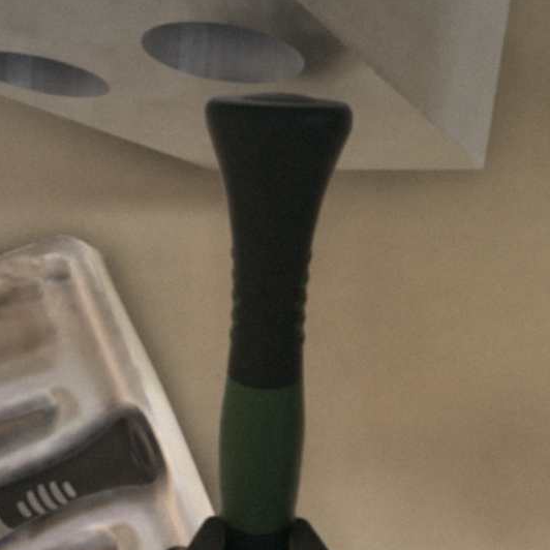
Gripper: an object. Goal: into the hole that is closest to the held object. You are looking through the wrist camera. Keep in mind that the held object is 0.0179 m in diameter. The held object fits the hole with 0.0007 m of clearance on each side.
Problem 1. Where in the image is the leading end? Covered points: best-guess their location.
[279, 92]
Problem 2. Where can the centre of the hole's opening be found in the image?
[223, 56]
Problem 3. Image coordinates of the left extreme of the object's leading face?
[206, 88]
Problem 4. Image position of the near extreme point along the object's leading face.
[284, 97]
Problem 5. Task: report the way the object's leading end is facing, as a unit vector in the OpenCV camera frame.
[0.04, -0.88, -0.46]
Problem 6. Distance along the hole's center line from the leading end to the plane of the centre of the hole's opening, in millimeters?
3 mm
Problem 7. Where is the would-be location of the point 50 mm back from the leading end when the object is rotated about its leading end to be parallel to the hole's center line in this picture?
[236, 493]
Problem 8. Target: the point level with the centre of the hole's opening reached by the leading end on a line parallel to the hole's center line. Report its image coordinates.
[283, 61]
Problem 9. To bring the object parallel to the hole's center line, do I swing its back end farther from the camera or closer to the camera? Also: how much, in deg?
closer, 18.9°
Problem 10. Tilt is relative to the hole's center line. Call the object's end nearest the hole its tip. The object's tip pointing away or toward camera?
toward
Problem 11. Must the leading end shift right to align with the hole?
no
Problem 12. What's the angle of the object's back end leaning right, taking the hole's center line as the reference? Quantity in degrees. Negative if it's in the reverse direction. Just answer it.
4.4
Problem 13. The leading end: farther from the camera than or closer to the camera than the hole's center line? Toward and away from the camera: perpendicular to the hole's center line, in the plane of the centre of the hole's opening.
closer
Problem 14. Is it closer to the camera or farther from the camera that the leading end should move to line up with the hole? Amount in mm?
farther, 1 mm
